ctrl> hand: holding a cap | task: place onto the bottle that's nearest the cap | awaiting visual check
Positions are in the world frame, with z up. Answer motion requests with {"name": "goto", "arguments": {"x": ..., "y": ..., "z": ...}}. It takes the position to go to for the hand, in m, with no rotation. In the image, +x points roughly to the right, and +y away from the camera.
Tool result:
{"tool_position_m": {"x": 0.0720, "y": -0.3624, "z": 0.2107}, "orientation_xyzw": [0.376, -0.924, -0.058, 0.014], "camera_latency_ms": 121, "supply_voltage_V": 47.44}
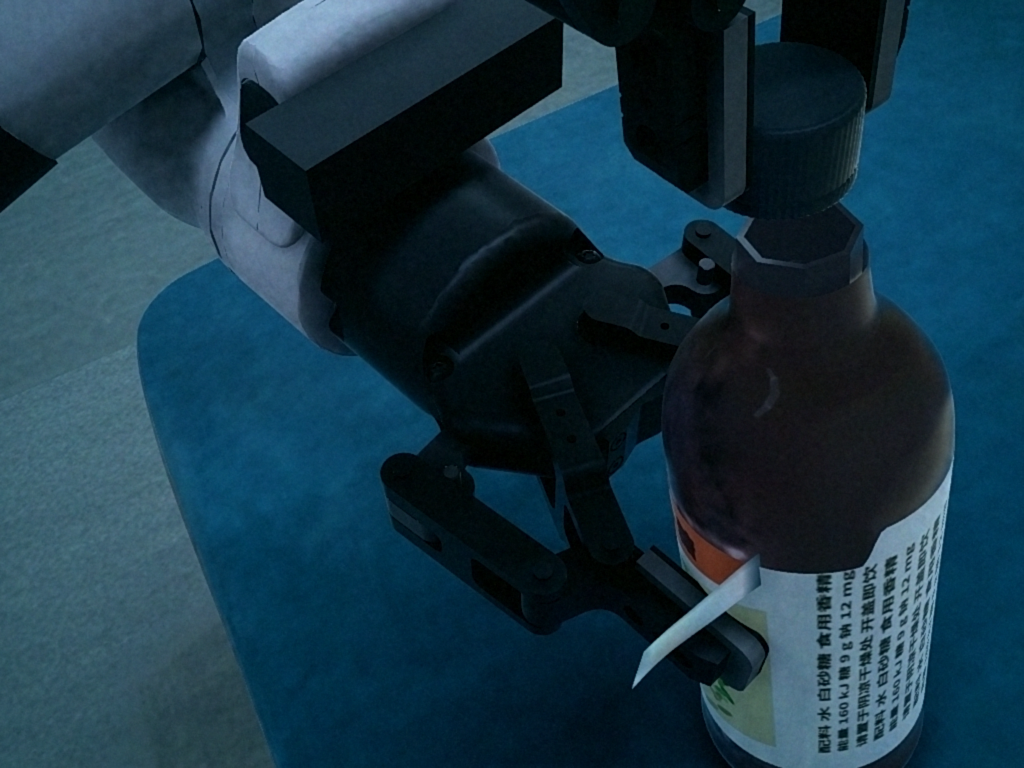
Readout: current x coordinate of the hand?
0.0720 m
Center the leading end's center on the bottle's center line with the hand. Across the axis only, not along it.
{"name": "goto", "arguments": {"x": 0.0761, "y": -0.3629, "z": 0.2107}}
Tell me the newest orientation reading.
[0.376, -0.924, -0.058, 0.014]
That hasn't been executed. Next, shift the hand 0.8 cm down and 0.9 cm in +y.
{"name": "goto", "arguments": {"x": 0.0720, "y": -0.3534, "z": 0.2027}}
